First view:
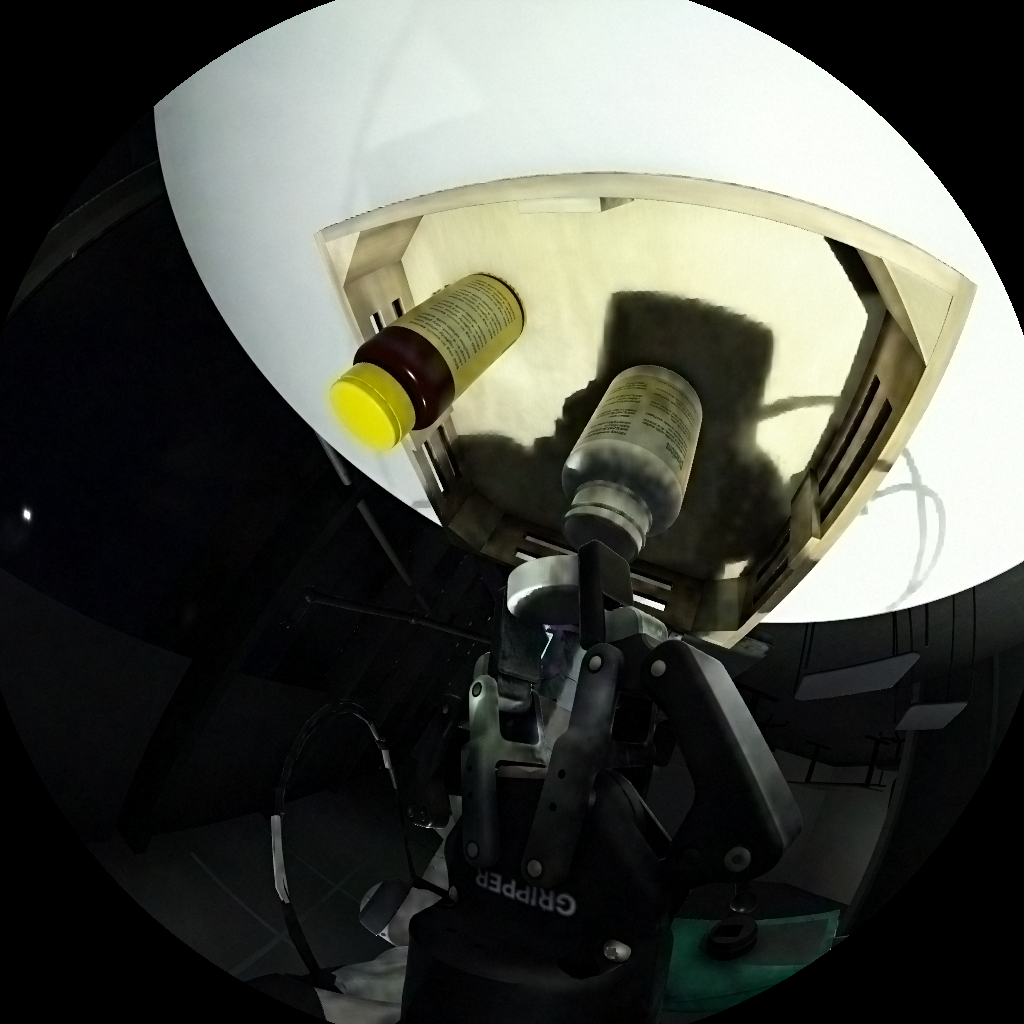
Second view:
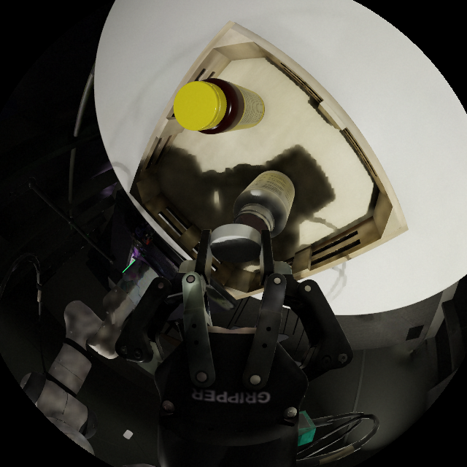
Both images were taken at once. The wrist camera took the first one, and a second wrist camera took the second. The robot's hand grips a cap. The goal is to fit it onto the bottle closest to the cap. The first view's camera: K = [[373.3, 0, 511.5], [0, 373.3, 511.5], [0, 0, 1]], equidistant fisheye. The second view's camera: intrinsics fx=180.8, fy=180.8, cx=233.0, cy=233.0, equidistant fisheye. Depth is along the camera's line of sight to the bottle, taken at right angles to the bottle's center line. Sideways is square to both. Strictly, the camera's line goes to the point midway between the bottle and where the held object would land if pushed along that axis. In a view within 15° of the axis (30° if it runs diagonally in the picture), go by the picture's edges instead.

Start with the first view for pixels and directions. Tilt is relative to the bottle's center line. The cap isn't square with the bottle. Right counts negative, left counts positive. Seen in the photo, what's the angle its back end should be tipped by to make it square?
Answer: 26.0°
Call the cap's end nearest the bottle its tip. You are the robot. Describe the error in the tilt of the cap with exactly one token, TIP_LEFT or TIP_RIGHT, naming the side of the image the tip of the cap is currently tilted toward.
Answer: TIP_LEFT
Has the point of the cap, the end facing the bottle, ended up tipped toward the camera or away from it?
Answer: Away from it
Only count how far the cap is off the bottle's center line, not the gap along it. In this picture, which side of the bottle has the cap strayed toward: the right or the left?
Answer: It has strayed toward the left.
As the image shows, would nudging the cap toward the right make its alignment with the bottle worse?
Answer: No
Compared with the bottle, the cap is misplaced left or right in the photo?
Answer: Left
